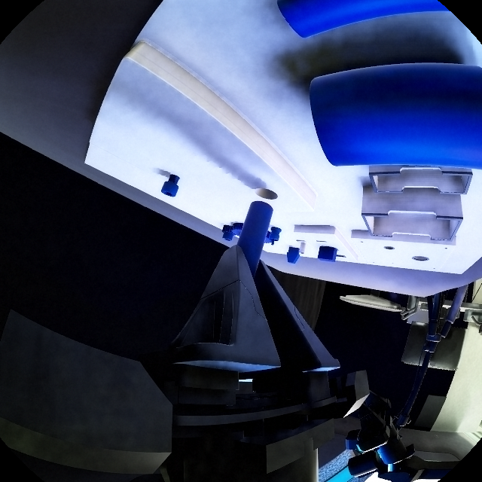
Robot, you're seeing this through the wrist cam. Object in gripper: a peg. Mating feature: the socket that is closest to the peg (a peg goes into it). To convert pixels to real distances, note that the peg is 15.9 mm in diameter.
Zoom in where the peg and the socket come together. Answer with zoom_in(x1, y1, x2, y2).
zoom_in(180, 160, 300, 280)
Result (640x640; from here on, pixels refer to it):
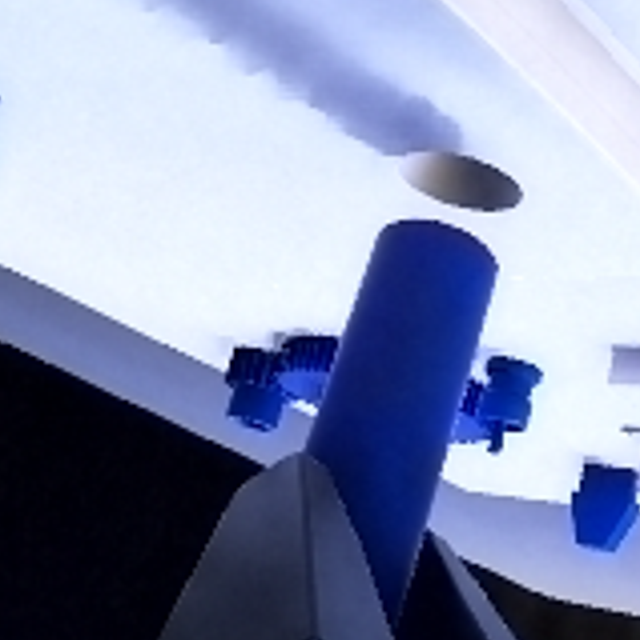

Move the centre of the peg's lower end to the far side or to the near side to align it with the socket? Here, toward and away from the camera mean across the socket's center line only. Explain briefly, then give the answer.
Leading end at (437, 253), socket at (459, 183)
Gap along the axis ≈ 12.6 mm
Pushed straight in, it lands at (461, 165)
Its miss has a component of 17.7 px to the near side
Scale that way ≈ 3.16 px/mm
Offset = 17.7 / 3.16 = 5.6 mm
=> far side

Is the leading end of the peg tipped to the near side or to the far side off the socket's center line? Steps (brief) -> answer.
If it were straight, the peg would be seen about 70° from end-on
It's seen about 59° from end-on
Its rear end leans 70 - 59 = 11° to the near side, so its leading end points to the far side
=> far side

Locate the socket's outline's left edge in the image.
(397, 167)

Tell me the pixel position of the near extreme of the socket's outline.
(466, 157)

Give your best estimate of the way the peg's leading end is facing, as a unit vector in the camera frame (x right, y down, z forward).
[0.29, -0.89, 0.36]
